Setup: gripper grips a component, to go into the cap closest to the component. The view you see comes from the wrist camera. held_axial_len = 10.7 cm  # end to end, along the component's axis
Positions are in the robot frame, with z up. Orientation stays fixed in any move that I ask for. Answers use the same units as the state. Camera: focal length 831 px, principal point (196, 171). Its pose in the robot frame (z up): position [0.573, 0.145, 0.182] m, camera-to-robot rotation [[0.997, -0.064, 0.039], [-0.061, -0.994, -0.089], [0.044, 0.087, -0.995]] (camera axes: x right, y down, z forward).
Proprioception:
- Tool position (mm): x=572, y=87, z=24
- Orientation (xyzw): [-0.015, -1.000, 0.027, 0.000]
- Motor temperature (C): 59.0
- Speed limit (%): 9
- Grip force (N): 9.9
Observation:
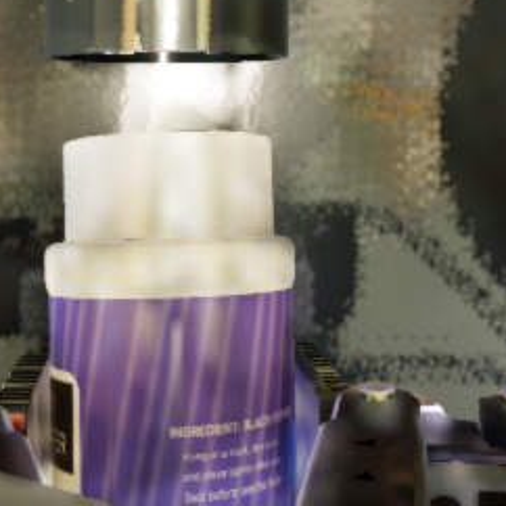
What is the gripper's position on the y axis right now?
87
